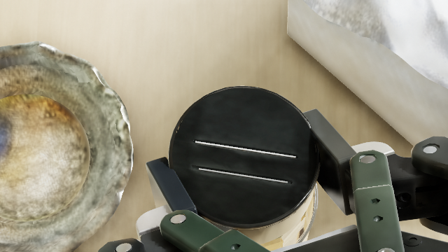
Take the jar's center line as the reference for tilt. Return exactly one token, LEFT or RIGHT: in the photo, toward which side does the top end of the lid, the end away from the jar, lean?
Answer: RIGHT

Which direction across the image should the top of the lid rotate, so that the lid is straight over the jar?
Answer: Left

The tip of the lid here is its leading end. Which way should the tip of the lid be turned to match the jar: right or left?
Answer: Right

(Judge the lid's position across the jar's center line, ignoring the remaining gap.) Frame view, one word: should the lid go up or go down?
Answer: down

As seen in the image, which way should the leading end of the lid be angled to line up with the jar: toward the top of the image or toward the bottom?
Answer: top

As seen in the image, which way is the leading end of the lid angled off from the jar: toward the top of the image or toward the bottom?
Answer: bottom

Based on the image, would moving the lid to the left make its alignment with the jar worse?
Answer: Yes

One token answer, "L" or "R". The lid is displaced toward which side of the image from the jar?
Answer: L
